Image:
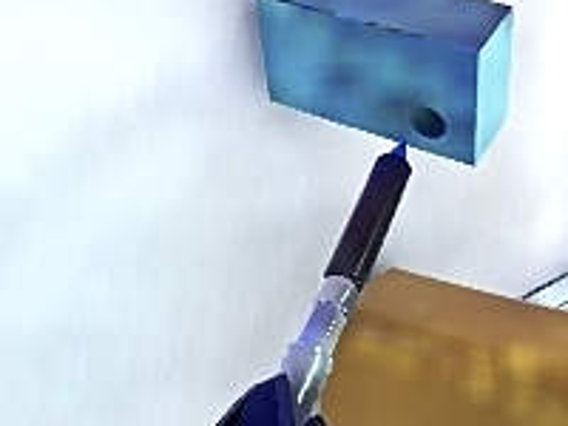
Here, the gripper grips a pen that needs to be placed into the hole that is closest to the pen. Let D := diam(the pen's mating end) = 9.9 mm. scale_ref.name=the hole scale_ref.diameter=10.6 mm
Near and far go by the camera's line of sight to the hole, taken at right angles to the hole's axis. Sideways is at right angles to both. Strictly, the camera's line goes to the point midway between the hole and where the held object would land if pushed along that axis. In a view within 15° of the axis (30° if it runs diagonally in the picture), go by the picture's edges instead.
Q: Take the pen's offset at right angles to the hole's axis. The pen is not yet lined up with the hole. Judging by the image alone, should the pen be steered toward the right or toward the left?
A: Toward the right
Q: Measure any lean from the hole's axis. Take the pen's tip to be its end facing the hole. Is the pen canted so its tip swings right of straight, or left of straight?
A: Left
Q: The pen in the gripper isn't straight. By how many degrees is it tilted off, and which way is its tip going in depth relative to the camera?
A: 6°, tip away from the camera
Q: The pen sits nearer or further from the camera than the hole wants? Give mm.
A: Further, 5 mm.
